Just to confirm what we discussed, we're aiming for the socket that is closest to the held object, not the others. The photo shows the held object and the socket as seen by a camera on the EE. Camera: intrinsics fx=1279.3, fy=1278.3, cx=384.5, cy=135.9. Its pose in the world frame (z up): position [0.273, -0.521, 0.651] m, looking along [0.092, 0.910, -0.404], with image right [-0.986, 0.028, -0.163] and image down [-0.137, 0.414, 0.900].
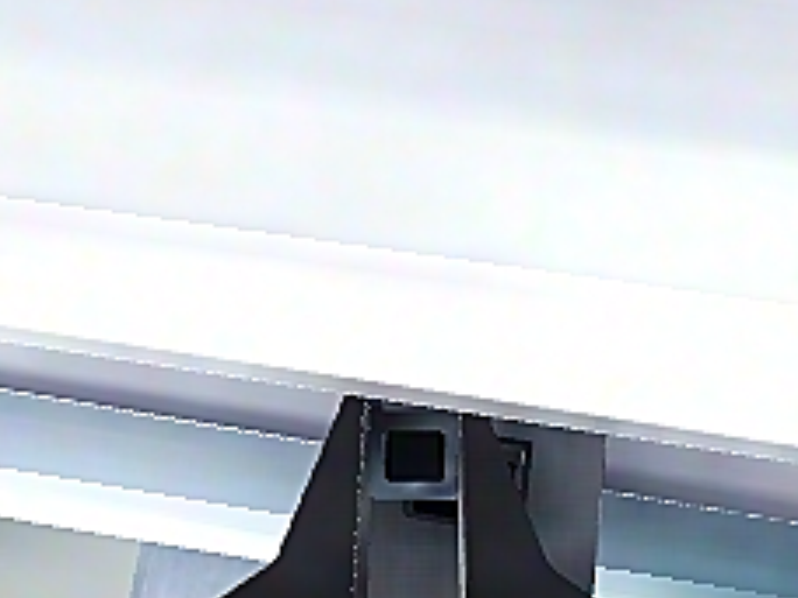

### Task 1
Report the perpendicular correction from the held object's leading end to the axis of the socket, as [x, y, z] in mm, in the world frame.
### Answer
[-6.1, 0.1, -1.8]
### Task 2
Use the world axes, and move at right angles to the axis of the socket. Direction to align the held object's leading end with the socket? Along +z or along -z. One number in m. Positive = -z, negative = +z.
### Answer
+0.0018
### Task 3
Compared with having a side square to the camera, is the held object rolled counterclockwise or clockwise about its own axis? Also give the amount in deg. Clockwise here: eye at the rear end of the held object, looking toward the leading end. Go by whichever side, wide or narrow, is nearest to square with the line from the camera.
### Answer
1° clockwise
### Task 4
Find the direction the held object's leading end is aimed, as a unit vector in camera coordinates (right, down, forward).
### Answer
[0.03, 0.68, 0.74]
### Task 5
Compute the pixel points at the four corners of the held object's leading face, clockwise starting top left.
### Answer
(368, 438), (461, 438), (463, 501), (367, 501)
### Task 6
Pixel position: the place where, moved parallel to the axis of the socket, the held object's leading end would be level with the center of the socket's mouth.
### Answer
(414, 485)
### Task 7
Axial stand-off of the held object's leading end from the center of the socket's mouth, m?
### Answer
Can't tell exactly from nearly end-on: about 0.0050 to 0.0220 m. A side view would settle it.
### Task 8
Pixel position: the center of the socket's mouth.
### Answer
(467, 478)
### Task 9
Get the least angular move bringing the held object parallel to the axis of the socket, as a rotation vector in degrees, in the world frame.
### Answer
[-18, 0, -4]
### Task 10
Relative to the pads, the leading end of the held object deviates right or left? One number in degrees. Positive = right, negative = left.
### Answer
0
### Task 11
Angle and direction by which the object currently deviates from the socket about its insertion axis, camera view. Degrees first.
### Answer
9° counterclockwise
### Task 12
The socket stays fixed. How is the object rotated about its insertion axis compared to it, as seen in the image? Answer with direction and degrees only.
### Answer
counterclockwise 9 degrees
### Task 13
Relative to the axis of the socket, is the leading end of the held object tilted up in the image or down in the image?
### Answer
down
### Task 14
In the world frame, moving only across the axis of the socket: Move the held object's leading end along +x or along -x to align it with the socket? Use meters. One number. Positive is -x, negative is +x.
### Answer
+0.0061
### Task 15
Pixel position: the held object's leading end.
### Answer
(415, 469)
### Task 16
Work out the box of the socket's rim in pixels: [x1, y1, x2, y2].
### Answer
[409, 429, 524, 529]
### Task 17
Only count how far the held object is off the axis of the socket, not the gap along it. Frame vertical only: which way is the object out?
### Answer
Toward the bottom
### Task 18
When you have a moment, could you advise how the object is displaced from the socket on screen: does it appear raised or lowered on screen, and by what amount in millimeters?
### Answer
Lowered, 0.8 mm
